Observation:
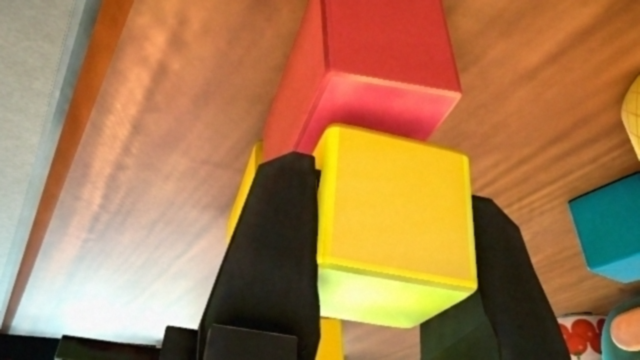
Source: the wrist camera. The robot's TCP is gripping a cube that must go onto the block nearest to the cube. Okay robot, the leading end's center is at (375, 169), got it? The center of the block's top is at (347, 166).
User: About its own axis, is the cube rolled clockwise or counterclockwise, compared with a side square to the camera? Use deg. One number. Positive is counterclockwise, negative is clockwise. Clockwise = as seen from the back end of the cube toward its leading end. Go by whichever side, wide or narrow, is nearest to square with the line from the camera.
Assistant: -20
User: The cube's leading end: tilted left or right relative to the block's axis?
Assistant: right
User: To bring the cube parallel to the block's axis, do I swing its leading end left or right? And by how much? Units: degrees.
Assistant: left, 7°
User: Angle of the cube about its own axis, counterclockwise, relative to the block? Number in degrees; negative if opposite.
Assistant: 1
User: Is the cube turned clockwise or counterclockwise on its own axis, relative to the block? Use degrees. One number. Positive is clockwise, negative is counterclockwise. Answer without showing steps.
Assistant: -1
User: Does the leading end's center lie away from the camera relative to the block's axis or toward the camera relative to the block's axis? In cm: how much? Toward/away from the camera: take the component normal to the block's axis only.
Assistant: toward, 0.87 cm
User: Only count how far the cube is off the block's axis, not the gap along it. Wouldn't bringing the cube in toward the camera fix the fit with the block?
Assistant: No
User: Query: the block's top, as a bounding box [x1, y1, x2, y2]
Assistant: [260, 70, 468, 226]
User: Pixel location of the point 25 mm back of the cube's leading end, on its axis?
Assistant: (372, 280)
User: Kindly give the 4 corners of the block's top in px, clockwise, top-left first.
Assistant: (326, 70), (468, 94), (359, 226), (260, 217)
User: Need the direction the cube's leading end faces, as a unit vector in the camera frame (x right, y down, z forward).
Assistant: [0.07, -0.86, 0.50]
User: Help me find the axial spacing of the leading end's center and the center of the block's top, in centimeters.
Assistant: 0.69 cm
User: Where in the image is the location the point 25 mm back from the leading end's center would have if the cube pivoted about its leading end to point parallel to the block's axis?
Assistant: (387, 280)
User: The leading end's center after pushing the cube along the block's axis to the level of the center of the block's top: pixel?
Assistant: (372, 143)
